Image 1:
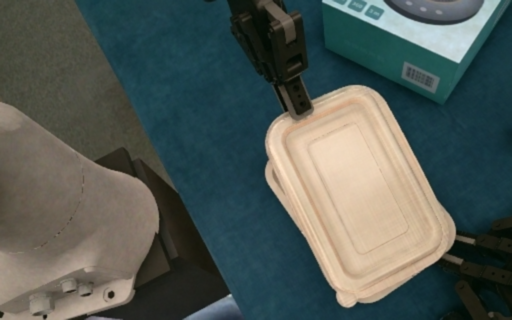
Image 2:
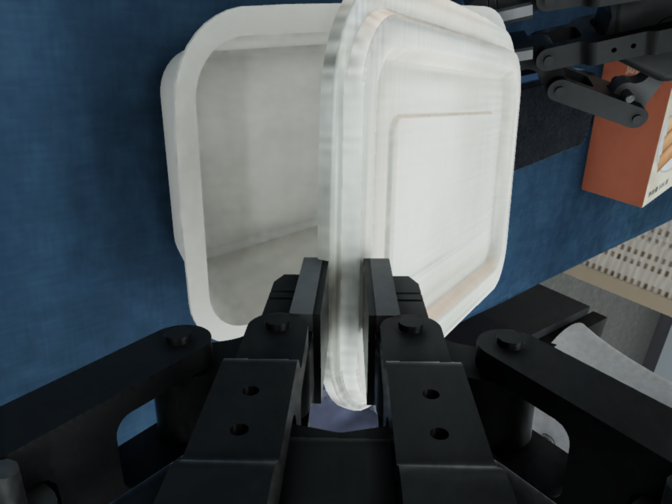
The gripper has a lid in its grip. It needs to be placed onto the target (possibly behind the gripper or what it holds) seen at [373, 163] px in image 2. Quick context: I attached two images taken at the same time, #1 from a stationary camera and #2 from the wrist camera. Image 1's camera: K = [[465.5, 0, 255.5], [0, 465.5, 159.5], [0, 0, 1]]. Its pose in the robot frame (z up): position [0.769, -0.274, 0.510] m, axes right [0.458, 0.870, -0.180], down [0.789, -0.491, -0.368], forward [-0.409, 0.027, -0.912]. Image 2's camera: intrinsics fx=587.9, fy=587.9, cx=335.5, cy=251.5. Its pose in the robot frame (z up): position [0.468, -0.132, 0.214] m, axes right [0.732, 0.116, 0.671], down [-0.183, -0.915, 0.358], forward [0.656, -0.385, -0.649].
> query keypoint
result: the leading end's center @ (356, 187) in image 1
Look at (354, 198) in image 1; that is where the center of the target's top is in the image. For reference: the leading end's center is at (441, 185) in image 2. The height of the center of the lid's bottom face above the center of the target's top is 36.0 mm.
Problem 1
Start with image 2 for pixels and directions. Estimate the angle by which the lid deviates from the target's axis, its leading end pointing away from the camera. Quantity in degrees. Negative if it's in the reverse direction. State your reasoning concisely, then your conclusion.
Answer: Leading end at (441, 185)
10 mm back along its center line: (466, 187)
If it were straight, that would be at (462, 192)
The difference has a component of 3.3 px farther from the camera
At about 1.4 px/mm, that's 3.3 / 1.4 = 2.4 mm
Its back end leans asin(2.4 / 10) = 14° that way, so its leading end points closer to the camera
Answer: -14

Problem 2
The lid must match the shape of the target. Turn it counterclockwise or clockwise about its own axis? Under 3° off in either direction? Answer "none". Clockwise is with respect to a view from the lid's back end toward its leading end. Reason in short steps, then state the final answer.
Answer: Across its leading end, its midline runs from (431, 340) to (453, 6)
Matched to the target, that would run from (439, 332) to (444, 4)
So it's rolled about 8° clockwise
Answer: counterclockwise

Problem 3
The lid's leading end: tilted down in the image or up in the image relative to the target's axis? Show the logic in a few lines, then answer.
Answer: Leading end at (441, 185)
10 mm back along its center line: (466, 187)
If it were straight, that would be at (462, 192)
The difference has a component of 6.4 px up in the image
At about 2.67 px/mm, that's 6.4 / 2.67 = 2.4 mm
Its back end leans asin(2.4 / 10) = 14° that way, so its leading end points down in the image
Answer: down

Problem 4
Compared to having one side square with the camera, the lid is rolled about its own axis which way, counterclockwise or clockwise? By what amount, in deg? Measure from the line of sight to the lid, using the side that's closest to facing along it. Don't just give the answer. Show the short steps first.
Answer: Across its leading end, its midline runs from (431, 340) to (453, 6)
Square to the camera, that would run from (423, 346) to (461, 11)
So it's rolled about 8° counterclockwise
Answer: 8° counterclockwise
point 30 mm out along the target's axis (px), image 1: (355, 189)
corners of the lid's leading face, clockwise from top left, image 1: (252, 126), (371, 75), (461, 248), (340, 312)
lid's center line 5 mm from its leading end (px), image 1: (358, 186)
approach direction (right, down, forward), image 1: [0.18, 0.37, 0.91]
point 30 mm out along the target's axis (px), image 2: (427, 183)
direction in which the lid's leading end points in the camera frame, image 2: [-0.87, -0.14, 0.47]
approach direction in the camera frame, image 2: [-0.67, -0.36, 0.65]
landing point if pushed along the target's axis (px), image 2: (375, 161)
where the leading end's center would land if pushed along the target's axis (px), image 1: (356, 198)
